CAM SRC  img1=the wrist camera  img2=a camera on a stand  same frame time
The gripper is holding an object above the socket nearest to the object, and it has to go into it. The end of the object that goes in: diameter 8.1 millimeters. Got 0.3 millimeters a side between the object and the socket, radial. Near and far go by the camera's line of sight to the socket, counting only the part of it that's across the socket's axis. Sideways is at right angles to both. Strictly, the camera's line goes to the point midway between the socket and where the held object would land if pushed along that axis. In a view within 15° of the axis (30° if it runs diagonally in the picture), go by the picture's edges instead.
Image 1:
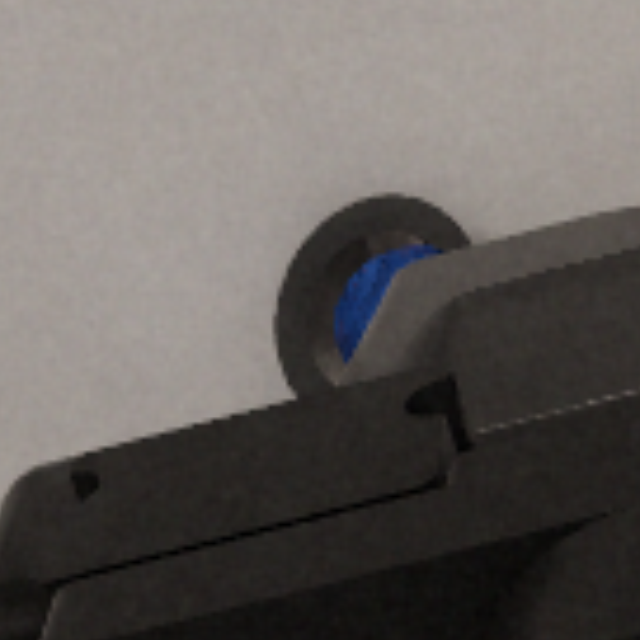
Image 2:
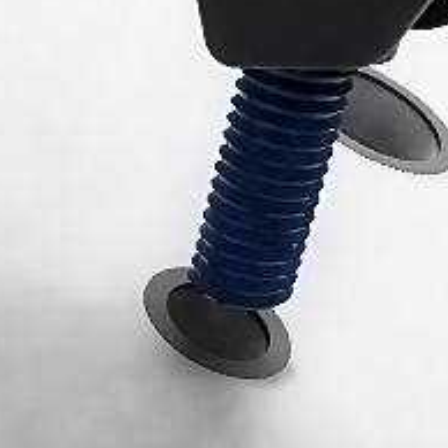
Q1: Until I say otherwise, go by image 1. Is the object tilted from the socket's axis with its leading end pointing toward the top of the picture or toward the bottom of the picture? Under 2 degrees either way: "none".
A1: Up
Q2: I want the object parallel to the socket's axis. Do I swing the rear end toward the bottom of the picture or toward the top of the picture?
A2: Up
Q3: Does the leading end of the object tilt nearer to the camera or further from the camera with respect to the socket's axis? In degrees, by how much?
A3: 12.9 degrees further
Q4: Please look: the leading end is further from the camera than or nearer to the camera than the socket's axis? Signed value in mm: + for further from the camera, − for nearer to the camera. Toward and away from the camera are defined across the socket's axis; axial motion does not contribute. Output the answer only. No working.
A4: 0
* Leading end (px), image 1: [411, 319]
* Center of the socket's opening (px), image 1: [381, 313]
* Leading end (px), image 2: [239, 287]
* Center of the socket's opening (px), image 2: [219, 320]
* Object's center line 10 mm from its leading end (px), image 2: [271, 168]
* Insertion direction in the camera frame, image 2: [-0.43, 0.69, 0.58]
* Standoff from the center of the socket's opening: 3 mm
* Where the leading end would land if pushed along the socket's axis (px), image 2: [221, 319]
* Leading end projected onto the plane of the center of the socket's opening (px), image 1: [379, 307]
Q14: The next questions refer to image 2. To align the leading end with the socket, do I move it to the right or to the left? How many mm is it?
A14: 0 mm
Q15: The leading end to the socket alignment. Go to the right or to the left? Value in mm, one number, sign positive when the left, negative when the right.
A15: 0
